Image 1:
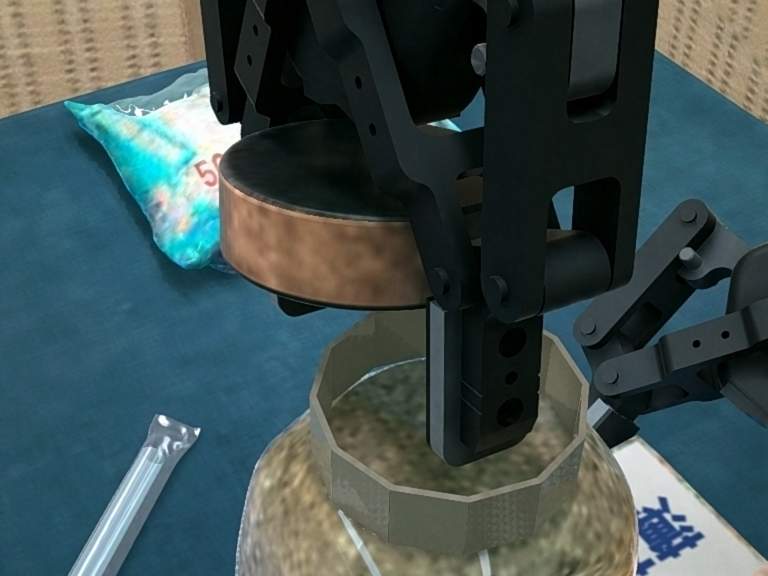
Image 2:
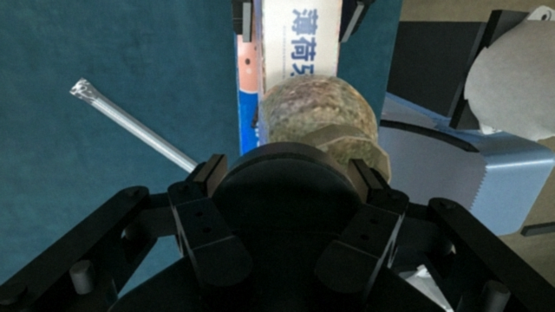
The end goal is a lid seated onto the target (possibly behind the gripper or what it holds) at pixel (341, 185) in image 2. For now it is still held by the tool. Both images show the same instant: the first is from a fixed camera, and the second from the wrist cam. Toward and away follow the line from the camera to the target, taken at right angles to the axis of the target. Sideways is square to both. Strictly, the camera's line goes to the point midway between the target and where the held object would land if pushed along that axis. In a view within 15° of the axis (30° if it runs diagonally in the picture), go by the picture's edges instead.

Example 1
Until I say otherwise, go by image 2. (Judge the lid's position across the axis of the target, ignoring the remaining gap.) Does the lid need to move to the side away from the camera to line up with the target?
Yes
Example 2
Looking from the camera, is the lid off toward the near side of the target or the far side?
Near side
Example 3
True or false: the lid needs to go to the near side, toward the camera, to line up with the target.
False
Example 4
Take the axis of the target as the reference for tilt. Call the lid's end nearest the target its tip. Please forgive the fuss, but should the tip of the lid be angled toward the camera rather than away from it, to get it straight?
Yes
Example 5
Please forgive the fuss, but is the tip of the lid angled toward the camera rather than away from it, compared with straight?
No
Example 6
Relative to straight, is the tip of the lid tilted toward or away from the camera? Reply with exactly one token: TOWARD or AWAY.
AWAY
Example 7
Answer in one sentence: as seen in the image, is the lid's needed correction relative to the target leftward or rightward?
Its needed correction is rightward.
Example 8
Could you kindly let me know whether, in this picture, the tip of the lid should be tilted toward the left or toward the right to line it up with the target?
The tip should be tilted toward the left.
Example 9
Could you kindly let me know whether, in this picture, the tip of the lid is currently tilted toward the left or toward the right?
The tip is tilted toward the right.
